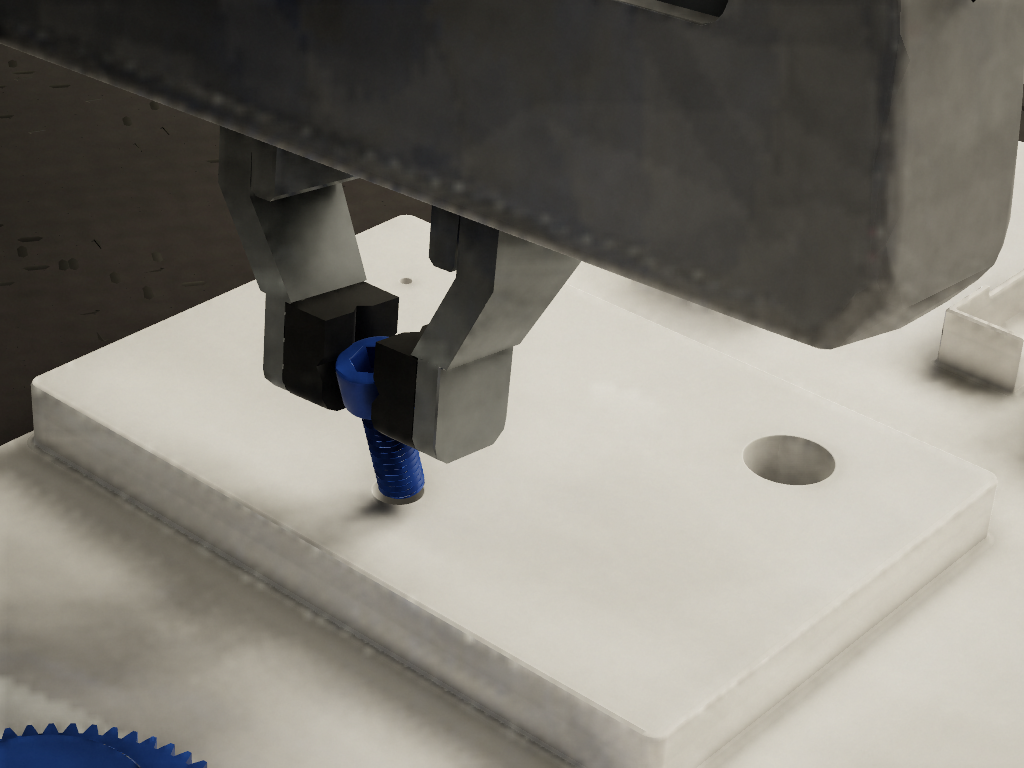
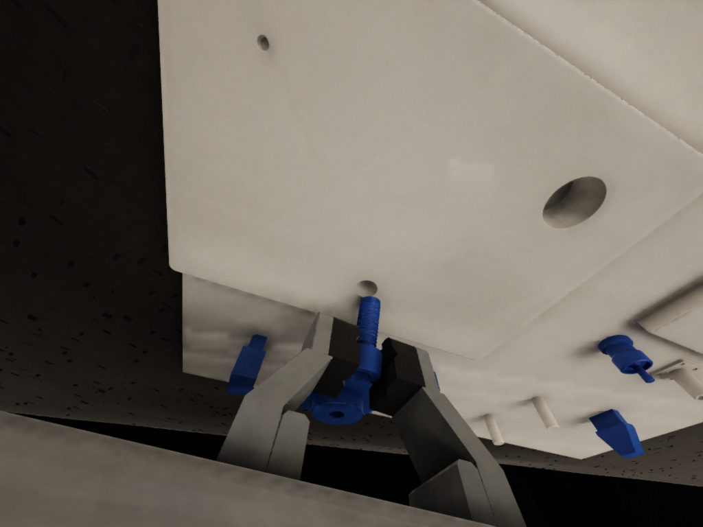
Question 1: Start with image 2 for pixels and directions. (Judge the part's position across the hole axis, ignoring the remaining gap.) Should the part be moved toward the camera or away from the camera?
toward the camera
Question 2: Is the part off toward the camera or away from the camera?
away from the camera
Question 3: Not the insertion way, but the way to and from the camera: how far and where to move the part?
4 mm closer to the camera
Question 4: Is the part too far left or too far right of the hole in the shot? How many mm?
Right, 2 mm
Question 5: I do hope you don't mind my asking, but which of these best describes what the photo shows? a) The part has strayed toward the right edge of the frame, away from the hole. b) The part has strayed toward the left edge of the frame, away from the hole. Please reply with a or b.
a
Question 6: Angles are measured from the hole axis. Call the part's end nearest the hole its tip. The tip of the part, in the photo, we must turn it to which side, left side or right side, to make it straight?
left
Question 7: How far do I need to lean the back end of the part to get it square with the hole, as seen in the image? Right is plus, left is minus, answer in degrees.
9°
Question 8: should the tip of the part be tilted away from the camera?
yes
